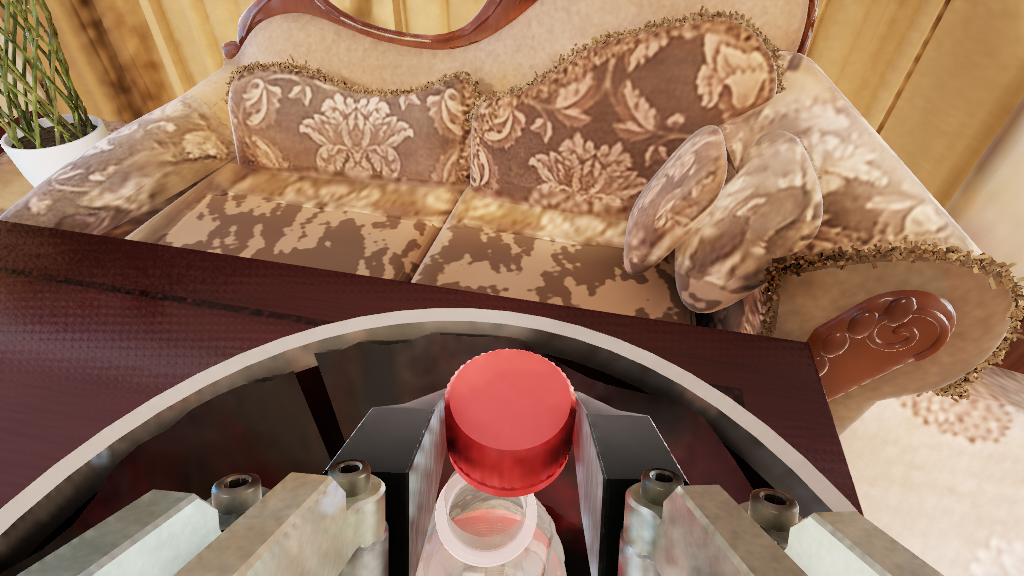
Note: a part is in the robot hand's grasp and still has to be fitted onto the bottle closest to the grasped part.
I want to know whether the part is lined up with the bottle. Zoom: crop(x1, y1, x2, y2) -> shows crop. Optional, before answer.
crop(330, 266, 640, 576)
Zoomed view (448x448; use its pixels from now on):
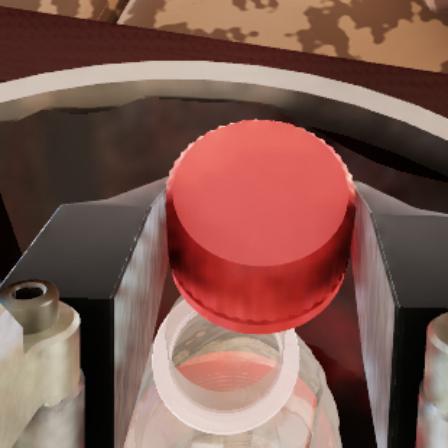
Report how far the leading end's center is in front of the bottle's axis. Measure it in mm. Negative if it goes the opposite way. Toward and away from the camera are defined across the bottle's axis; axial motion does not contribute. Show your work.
Leading end at [258, 247], bottle at [226, 353]
Gap along the axis ≈ 49.2 mm
Pushed straight on, it lands at [254, 372]
Its miss has a component of 19.6 px toward the viewer
Scale that way ≈ 4.6 px/mm
Offset = 19.6 / 4.6 = 4.3 mm
Answer: 4.3
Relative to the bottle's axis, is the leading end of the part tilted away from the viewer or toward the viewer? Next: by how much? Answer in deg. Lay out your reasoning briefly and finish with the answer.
If it were straight, the part would be seen about 32° from end-on
It's seen about 31° from end-on
Its tail end leans 32 - 31 = 1° toward the viewer, so its leading end points away from the viewer
Answer: 1° away
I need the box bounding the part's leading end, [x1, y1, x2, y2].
[169, 175, 347, 334]
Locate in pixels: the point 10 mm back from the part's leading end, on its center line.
[259, 214]
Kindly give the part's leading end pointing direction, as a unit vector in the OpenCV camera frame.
[-0.03, 0.74, 0.67]
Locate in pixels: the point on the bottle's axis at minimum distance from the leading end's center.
[223, 226]
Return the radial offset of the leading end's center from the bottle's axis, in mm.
7.4
